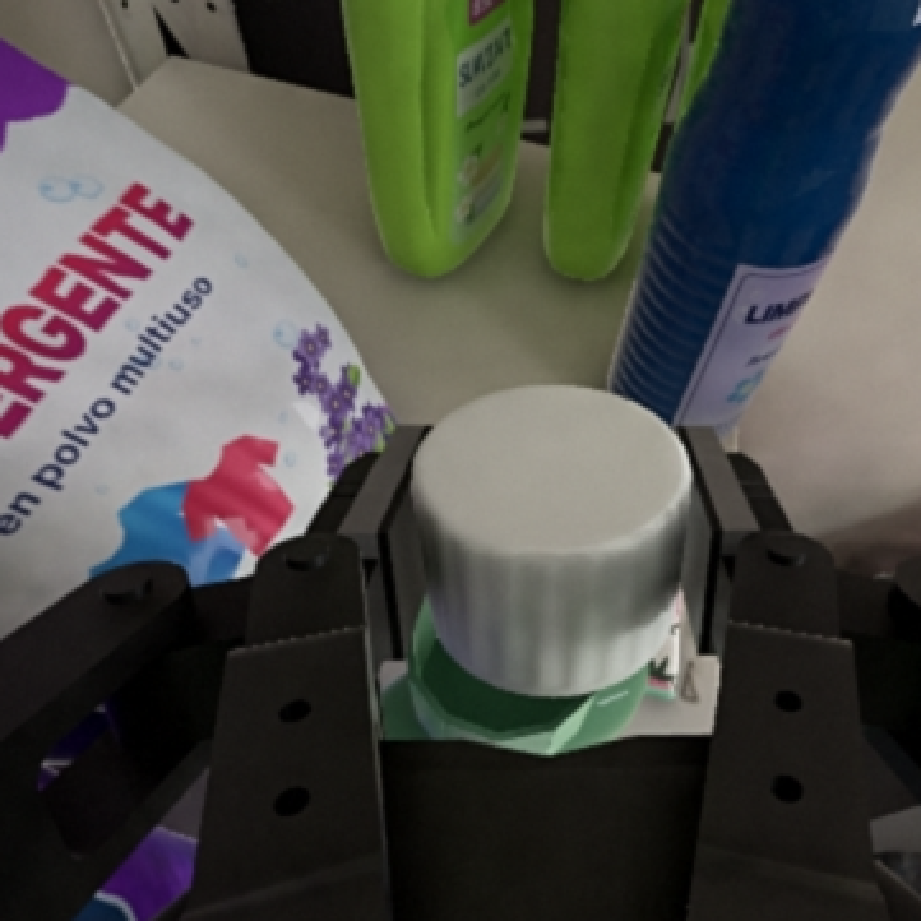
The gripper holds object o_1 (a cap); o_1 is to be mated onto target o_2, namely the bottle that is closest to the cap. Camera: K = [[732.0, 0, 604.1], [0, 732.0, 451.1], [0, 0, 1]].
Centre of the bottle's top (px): (509, 631)
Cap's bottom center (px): (554, 595)
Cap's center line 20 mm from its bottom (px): (554, 515)
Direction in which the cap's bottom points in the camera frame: [-0.04, 0.77, 0.64]
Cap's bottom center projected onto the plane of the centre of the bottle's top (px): (551, 608)

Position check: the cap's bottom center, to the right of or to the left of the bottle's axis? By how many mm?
6.9 mm right

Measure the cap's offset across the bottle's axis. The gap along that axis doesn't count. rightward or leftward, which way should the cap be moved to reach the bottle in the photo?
leftward

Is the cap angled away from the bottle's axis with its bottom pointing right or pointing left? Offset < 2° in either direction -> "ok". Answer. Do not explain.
Right

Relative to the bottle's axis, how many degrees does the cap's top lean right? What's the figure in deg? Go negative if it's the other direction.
-8

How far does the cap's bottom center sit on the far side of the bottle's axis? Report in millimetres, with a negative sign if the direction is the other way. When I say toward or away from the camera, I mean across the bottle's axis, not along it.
5.8

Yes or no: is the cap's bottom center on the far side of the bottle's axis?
Yes

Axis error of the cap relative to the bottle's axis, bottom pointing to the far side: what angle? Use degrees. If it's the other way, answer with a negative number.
-16

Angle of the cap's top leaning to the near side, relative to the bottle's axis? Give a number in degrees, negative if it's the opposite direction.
-16
